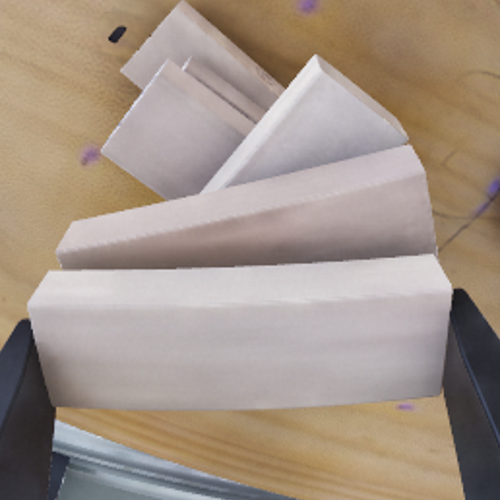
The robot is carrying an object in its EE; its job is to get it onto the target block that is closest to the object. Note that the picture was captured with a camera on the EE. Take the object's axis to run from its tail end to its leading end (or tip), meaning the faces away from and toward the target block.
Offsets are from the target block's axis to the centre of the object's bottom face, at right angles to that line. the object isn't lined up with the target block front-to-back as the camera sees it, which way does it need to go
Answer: forward, toward the camera

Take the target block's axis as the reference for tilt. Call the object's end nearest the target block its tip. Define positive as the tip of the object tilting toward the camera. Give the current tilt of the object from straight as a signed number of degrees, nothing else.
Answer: -4.5

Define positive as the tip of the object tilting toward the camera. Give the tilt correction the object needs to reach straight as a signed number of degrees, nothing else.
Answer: 4.5

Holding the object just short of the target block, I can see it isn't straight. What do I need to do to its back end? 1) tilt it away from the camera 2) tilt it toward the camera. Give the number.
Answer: 1

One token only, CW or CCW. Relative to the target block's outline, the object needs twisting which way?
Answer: CCW

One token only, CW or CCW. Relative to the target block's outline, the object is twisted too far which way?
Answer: CW
